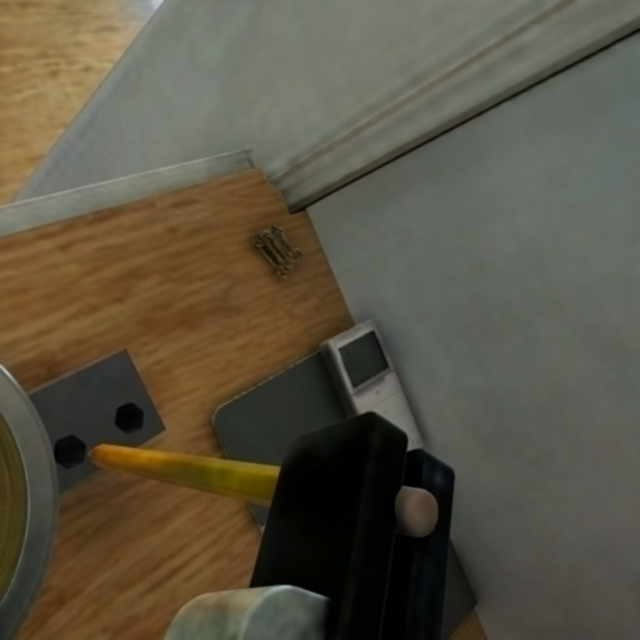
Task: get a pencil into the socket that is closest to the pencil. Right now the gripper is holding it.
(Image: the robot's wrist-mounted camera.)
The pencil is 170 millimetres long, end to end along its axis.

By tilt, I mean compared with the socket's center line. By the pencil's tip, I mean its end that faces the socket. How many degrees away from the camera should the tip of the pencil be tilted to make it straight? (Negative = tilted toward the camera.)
-4°

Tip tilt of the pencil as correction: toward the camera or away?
As correction, the tip should be tilted 4° toward the camera.

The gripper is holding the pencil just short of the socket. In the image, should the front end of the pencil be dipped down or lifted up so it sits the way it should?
down

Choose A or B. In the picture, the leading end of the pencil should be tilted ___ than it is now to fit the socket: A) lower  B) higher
A

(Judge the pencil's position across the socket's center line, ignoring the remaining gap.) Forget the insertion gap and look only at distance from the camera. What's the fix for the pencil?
Move it away from the camera.

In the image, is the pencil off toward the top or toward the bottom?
Bottom

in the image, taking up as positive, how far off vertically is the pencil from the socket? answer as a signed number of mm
-1 mm
